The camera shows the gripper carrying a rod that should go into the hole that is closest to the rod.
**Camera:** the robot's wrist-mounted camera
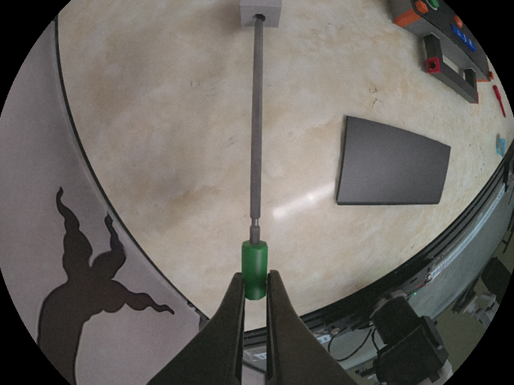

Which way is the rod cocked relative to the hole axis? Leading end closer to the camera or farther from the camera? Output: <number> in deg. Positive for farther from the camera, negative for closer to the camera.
1

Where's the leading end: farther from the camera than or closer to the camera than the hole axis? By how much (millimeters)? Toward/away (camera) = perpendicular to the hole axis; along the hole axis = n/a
closer, 2 mm

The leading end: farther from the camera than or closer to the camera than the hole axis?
closer

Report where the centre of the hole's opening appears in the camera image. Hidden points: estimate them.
(258, 18)

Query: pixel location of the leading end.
(258, 19)

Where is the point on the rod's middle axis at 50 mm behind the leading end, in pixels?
(257, 80)

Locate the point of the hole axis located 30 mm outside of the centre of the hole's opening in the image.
(257, 49)

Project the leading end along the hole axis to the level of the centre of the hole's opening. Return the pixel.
(259, 16)
